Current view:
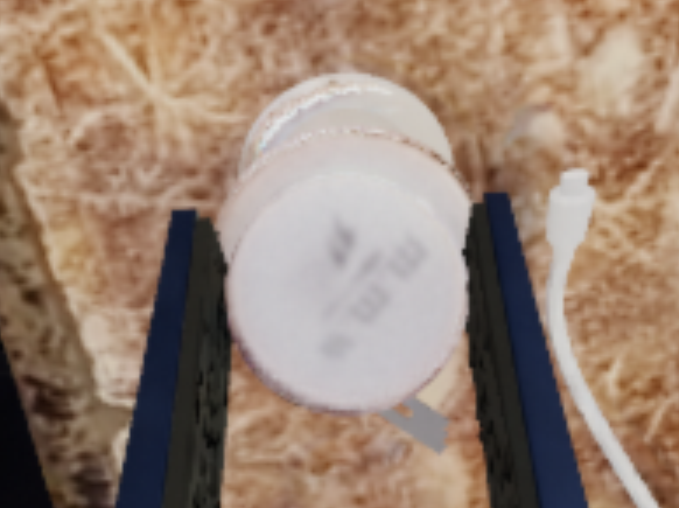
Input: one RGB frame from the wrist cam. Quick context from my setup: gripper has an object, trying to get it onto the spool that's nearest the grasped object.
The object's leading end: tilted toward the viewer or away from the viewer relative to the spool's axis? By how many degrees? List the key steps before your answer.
Leading end at (347, 276)
10 mm back along its center line: (347, 297)
If it were straight, that would be at (349, 307)
The difference has a component of 10.1 px toward the viewer
At about 5.69 px/mm, that's 10.1 / 5.69 = 1.8 mm
Its back end leans asin(1.8 / 10) = 10° that way, so its leading end points away from the viewer
Final answer: Away, 10 degrees

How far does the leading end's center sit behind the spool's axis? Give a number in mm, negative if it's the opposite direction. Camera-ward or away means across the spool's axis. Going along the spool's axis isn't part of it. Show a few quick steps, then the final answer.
Leading end at (347, 276), spool at (351, 261)
Gap along the axis ≈ 10.2 mm
Pushed straight on, it lands at (346, 249)
Its miss has a component of 12.6 px toward the viewer
Scale that way ≈ 4.94 px/mm
Offset = 12.6 / 4.94 = 2.6 mm
Final answer: -2.6

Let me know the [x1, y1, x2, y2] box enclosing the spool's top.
[210, 127, 489, 386]
